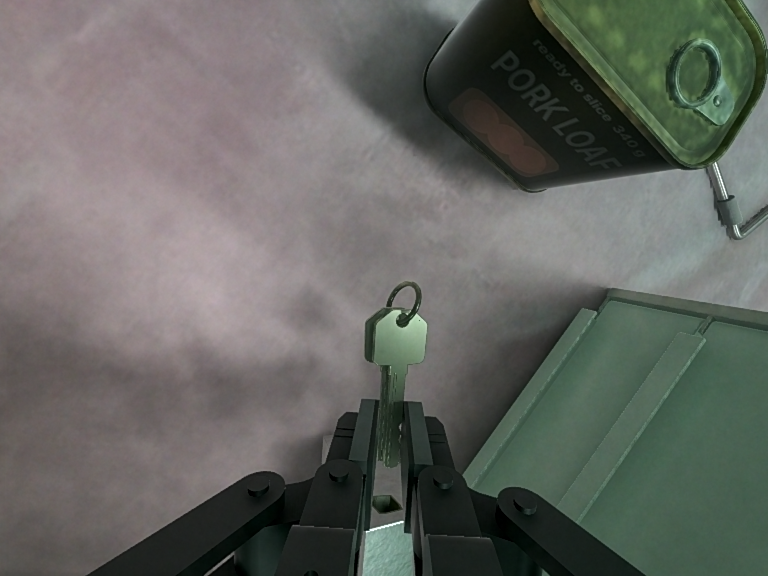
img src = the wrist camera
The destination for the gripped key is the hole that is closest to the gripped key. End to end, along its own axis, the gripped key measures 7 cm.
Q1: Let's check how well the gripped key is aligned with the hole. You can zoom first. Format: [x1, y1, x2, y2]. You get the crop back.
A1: [260, 386, 450, 576]
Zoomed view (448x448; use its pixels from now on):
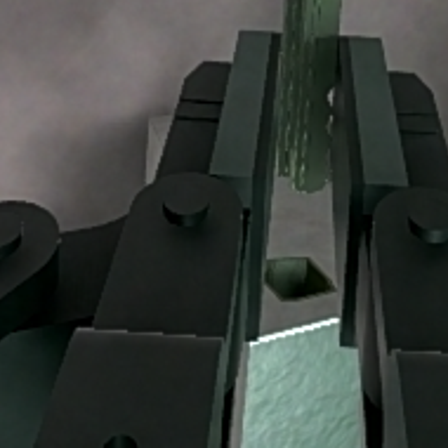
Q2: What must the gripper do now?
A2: Move the gripped key 4.7 mm farther from the camera. Then slide it straight in.
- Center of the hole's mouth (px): (293, 277)
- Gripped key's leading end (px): (298, 184)
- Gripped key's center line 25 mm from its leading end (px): (308, 35)
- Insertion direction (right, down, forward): [-0.08, 0.99, 0.12]
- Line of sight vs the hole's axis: 52°
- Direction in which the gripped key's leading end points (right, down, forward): [-0.06, 0.99, 0.12]
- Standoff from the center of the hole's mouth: 20.0 mm
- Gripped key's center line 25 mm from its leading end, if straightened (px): (312, 36)
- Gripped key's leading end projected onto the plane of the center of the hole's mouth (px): (288, 297)
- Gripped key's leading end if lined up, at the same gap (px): (303, 167)
